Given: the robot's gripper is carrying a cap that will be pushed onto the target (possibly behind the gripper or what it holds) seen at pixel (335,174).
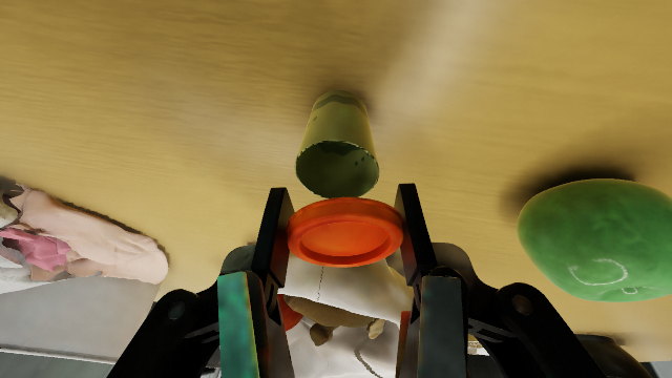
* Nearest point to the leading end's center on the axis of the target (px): (327, 225)
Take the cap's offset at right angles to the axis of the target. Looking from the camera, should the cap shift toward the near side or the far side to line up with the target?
Near side
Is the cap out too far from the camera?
Yes
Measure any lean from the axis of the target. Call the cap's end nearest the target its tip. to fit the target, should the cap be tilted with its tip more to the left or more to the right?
right
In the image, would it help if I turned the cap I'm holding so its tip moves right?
Yes
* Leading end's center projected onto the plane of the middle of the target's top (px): (350, 179)
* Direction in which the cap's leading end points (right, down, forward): [-0.02, -0.77, 0.64]
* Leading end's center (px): (344, 230)
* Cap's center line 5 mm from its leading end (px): (345, 240)
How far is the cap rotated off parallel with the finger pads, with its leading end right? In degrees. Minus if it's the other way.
-1.4
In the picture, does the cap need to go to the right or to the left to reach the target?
It needs to go to the left.
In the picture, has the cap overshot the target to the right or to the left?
It has overshot to the right.
